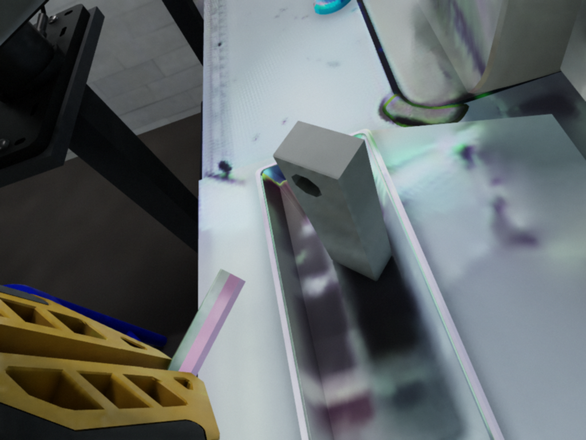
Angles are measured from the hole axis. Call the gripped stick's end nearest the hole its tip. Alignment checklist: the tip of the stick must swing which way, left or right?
right
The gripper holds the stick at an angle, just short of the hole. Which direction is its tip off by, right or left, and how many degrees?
Left, 7 degrees
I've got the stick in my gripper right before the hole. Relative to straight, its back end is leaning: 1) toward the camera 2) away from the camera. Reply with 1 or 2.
2
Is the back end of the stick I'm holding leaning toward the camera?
No.
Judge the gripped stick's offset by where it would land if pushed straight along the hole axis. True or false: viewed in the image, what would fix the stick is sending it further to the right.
True
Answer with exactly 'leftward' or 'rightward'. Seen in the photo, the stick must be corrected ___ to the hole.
rightward
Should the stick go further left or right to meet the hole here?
right
